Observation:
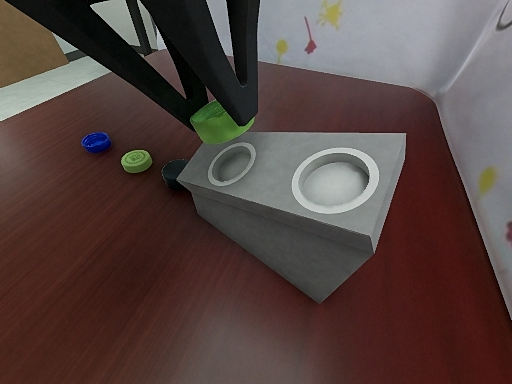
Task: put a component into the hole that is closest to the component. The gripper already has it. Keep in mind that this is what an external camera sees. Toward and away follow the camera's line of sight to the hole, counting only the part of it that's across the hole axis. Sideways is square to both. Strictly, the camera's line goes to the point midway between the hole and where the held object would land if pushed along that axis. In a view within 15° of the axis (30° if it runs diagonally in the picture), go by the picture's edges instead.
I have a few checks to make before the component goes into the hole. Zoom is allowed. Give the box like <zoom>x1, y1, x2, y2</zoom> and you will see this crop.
<zoom>140, 60, 330, 250</zoom>
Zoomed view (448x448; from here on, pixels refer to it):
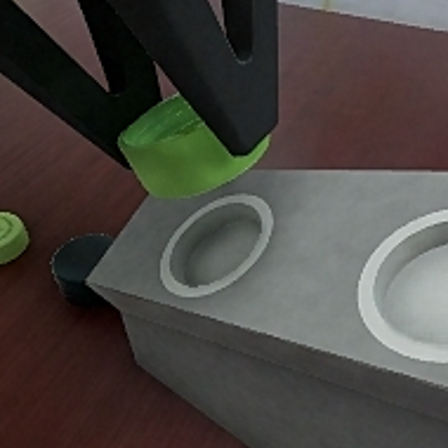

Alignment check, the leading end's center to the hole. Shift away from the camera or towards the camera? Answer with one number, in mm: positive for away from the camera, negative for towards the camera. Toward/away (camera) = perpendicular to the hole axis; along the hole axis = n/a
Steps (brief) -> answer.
Leading end at [209, 164], hole at [213, 243]
Gap along the axis ≈ 29.5 mm
Pushed straight in, it lands at [271, 246]
Its miss has a component of 39.4 px towards the camera
Scale that way ≈ 2.16 px/mm
Offset = 39.4 / 2.16 = 18.2 mm
Answer: 18.2

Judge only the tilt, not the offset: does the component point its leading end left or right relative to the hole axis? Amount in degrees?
11 degrees left

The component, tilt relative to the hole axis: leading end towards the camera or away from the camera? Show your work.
If it were straight, the component would be seen about 63° from end-on
It's seen about 70° from end-on
Its rear end leans 70 - 63 = 7° away from the camera, so its leading end points towards the camera
Answer: Towards

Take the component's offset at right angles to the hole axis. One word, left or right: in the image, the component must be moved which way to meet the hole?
left

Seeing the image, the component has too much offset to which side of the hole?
The right
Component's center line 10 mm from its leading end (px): [188, 121]
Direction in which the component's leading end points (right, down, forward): [0.36, 0.70, 0.61]
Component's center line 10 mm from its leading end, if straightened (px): [182, 128]
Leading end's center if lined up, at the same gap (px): [148, 168]
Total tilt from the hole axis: 13 degrees
